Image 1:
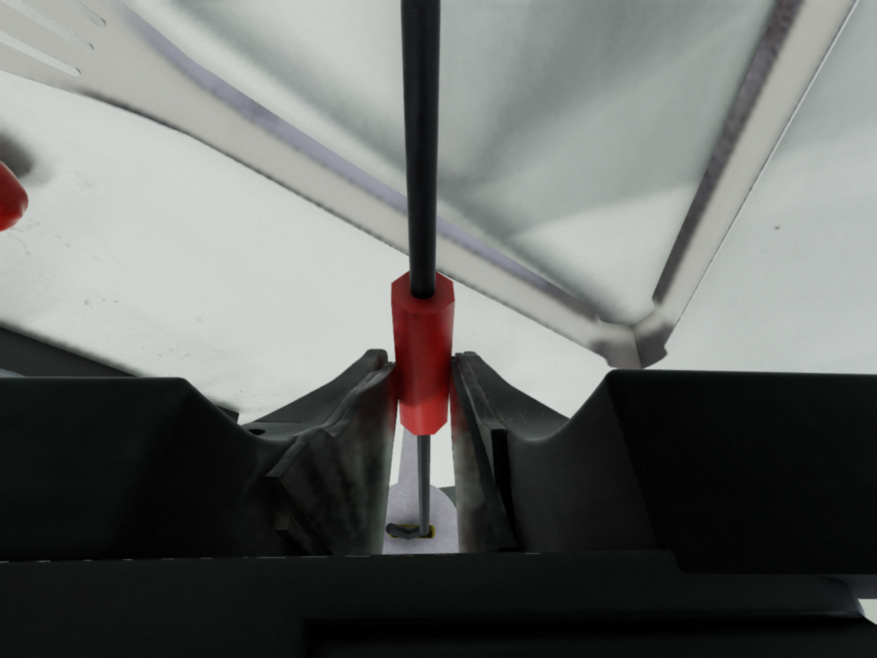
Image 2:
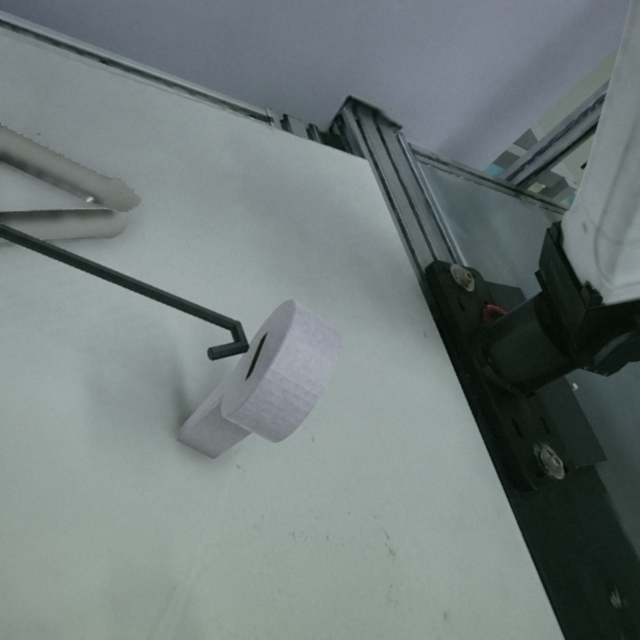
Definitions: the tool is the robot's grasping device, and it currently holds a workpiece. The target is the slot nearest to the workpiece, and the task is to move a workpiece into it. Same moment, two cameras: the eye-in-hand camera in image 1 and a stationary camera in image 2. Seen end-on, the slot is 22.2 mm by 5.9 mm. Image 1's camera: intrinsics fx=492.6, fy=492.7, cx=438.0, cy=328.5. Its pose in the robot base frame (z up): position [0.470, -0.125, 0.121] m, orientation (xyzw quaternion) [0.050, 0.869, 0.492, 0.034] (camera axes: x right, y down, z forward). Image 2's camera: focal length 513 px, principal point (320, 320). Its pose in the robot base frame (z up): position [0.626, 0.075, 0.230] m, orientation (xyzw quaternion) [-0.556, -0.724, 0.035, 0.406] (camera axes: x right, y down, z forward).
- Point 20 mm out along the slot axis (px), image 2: (210, 328)
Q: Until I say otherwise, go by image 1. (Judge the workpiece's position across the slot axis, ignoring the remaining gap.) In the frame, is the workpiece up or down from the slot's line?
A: It's down from the line in the frame.
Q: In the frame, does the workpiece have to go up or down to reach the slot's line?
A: It has to go up in the frame.
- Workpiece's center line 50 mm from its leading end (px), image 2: (117, 295)
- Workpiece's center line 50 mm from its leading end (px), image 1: (405, 495)
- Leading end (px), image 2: (249, 348)
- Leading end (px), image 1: (408, 536)
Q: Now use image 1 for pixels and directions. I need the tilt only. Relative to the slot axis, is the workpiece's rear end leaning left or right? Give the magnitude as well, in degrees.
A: Left, 3°
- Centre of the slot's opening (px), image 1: (411, 531)
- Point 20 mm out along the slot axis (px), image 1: (412, 524)
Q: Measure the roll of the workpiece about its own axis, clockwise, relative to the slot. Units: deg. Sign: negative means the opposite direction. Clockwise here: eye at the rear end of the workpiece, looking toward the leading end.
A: -3
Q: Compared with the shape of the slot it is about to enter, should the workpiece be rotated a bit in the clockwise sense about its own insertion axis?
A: Yes
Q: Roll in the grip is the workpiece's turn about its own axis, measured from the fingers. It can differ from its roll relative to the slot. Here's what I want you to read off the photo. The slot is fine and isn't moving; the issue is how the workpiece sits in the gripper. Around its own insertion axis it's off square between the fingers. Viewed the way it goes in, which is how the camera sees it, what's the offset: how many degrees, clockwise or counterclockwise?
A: 3 degrees counterclockwise
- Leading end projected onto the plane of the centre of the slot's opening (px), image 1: (408, 537)
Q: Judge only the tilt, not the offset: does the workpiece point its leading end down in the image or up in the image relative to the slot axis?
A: Down
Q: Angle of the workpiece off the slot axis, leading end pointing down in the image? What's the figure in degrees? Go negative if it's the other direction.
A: 10
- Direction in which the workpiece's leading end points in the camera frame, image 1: [-0.02, 0.66, 0.75]
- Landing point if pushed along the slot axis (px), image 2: (259, 354)
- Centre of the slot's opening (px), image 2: (256, 355)
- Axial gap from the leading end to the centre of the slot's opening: 4.4 mm
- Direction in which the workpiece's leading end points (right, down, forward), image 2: [0.90, 0.39, 0.19]
